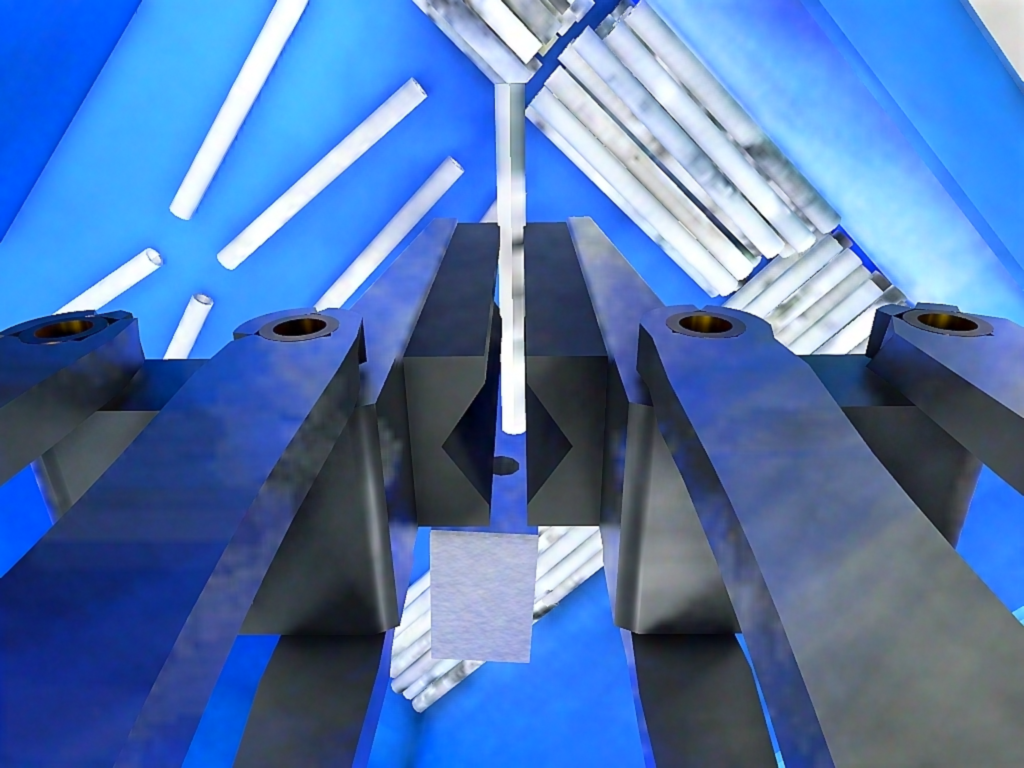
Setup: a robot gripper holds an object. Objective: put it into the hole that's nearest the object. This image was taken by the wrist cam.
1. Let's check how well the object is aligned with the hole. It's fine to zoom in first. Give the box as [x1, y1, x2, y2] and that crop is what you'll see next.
[400, 240, 680, 520]
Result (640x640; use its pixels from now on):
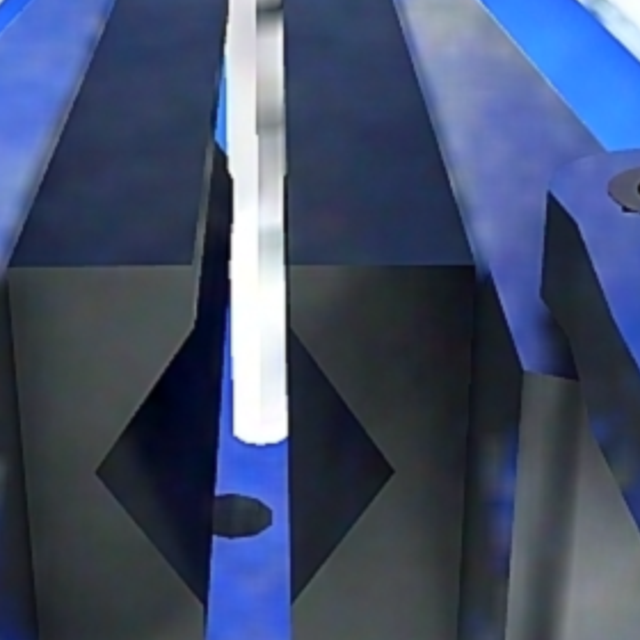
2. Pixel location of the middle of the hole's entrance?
(231, 515)
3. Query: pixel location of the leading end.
(261, 430)
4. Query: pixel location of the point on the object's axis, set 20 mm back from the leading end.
(258, 212)
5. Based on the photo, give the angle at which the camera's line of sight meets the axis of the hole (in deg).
57
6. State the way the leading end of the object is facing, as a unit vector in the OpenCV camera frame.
[0.02, 0.90, 0.43]
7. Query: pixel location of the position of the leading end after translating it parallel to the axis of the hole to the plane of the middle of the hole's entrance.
(258, 501)
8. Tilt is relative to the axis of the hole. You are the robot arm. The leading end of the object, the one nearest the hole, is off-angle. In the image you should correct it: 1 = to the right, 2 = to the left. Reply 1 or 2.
2
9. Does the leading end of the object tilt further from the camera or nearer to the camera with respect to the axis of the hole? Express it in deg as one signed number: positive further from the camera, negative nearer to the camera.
-1
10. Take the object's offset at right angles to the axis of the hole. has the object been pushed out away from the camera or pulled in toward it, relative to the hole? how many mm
pushed out away from the camera, 2 mm
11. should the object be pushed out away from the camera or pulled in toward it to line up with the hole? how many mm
pulled in toward the camera, 2 mm
